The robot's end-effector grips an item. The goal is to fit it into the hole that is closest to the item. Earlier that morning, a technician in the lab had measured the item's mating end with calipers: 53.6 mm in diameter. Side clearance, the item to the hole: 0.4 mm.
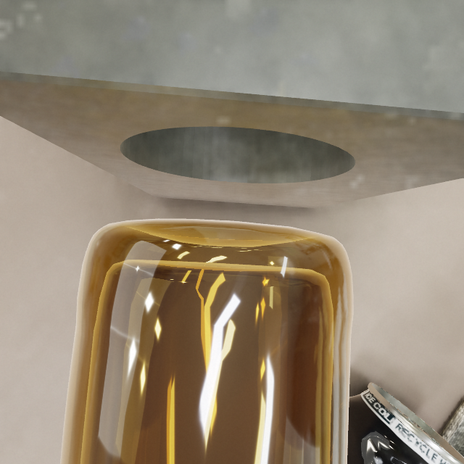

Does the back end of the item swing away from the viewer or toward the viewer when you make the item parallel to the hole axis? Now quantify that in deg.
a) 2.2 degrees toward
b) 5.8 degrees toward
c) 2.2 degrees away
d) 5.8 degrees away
d
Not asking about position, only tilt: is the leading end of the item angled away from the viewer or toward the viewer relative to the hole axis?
away
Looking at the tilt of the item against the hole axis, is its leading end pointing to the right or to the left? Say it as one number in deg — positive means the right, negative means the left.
-0.4
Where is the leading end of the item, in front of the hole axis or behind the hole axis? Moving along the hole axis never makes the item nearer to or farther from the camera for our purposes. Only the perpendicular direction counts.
in front
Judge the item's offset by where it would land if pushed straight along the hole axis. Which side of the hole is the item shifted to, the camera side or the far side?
The camera side, 9.3 mm.
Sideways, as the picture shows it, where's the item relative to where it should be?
Too far left
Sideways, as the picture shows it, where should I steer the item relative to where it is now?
Further right
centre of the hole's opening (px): [236, 165]
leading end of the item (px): [221, 232]
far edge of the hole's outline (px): [233, 182]
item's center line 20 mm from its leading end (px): [215, 326]
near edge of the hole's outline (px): [241, 127]
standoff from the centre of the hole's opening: 16.8 mm
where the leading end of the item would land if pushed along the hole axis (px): [226, 155]
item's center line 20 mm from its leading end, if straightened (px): [215, 323]
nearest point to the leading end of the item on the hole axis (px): [231, 232]
